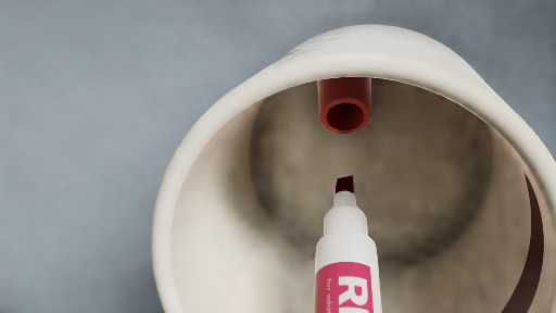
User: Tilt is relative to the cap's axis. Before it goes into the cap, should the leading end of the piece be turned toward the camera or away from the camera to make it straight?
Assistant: toward
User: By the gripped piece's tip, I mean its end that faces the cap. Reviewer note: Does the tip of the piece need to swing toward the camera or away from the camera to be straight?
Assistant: The tip needs to swing 2° toward the camera.
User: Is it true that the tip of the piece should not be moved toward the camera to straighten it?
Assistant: No
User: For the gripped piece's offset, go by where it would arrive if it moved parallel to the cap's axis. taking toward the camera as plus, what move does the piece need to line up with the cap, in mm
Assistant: +1.8 mm
